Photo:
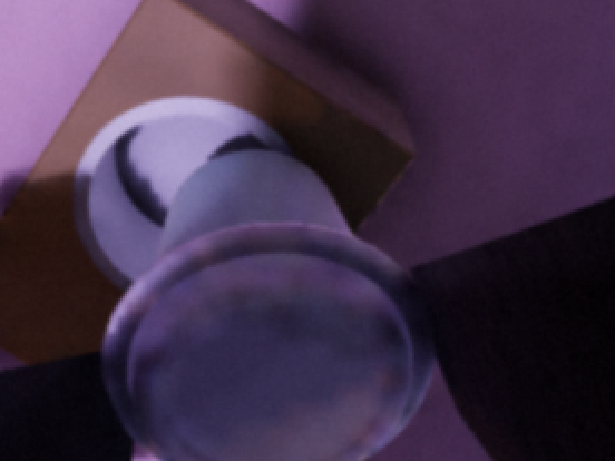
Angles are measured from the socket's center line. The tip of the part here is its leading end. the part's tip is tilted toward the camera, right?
yes
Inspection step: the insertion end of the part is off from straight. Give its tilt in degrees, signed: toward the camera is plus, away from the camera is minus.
2.4°
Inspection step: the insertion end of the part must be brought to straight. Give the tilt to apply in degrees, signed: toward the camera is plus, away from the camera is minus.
-2.4°
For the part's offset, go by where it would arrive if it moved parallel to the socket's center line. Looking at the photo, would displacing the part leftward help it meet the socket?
Yes
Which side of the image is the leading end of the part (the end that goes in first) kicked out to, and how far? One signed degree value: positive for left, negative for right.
6.7°
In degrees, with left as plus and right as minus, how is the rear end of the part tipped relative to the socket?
-6.7°
